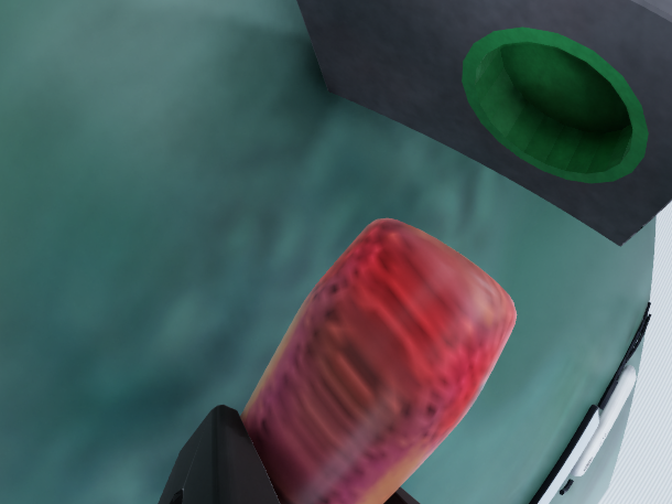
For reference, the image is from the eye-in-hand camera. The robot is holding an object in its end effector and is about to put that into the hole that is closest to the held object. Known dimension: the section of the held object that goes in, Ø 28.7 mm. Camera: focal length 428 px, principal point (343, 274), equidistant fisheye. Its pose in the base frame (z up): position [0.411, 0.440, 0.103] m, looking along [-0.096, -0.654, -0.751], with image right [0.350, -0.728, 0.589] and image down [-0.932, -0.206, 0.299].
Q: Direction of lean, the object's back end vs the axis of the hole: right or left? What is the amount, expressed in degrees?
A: 0.5° left

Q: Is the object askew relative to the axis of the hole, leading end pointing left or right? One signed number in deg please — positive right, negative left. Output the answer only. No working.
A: 0.5

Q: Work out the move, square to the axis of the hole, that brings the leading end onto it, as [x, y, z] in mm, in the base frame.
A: [-0.4, -1.2, 1.4]

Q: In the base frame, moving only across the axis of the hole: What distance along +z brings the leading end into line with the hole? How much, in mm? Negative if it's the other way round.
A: 1.4

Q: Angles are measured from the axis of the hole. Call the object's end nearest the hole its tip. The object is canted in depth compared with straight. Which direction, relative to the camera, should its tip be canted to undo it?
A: Away from the camera

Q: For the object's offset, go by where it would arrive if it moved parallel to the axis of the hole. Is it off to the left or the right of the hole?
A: left

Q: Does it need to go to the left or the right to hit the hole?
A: right

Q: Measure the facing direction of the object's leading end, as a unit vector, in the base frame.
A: [0.97, -0.22, 0.10]

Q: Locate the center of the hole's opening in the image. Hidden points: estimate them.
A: (550, 113)

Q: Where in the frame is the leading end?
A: (450, 260)

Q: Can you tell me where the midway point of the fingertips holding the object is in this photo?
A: (280, 456)

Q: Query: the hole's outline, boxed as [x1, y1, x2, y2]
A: [474, 42, 632, 172]

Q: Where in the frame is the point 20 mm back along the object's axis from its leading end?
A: (375, 370)

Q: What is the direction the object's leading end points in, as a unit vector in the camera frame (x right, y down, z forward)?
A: [0.56, -0.83, -0.02]

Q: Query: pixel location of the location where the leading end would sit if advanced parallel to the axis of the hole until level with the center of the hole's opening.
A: (542, 107)

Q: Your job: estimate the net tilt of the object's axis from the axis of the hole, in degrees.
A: 8.5
